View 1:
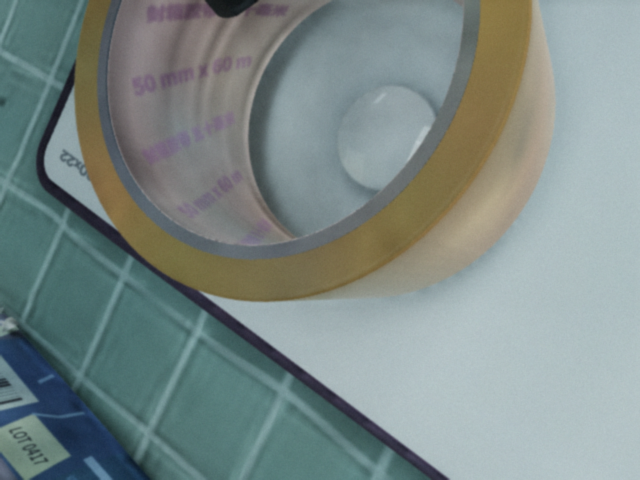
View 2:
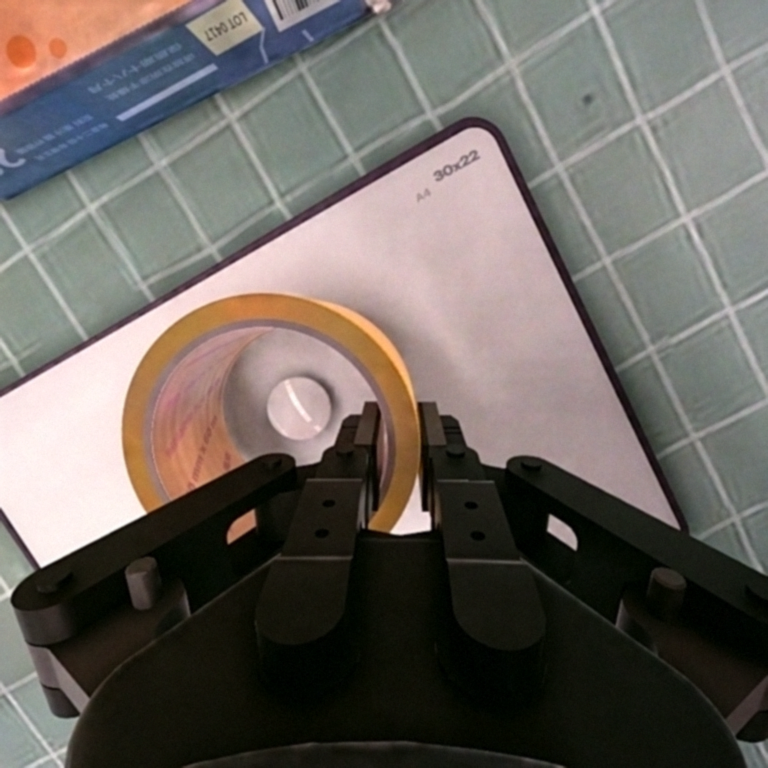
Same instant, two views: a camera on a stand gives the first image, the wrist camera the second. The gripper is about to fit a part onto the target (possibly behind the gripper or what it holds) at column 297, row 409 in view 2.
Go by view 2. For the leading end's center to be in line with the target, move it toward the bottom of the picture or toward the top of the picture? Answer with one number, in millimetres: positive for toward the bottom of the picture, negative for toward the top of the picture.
0.9
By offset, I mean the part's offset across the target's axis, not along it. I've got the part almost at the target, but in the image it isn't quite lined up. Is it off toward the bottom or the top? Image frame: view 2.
top
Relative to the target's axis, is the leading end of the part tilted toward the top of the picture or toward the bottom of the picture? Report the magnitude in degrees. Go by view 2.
0.6 degrees up
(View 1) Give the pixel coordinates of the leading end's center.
x=366, y=121
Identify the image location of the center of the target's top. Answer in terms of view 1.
x=381, y=135
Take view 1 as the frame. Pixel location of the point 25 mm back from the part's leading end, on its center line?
x=328, y=93
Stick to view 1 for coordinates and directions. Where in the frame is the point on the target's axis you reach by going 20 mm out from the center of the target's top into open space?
x=353, y=116
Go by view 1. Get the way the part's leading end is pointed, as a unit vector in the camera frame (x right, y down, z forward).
[0.42, 0.08, 0.90]
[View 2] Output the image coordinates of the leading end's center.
x=306, y=409
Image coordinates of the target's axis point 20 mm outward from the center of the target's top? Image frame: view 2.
x=285, y=420
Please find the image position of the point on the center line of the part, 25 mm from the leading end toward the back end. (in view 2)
x=292, y=423
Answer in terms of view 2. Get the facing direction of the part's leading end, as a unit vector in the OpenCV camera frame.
[0.04, -0.16, 0.99]
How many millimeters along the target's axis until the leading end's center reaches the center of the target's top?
2.7 mm
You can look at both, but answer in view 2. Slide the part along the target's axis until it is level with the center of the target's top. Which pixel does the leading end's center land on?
x=307, y=408
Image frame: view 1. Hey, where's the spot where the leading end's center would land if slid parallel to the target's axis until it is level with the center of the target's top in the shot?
x=370, y=123
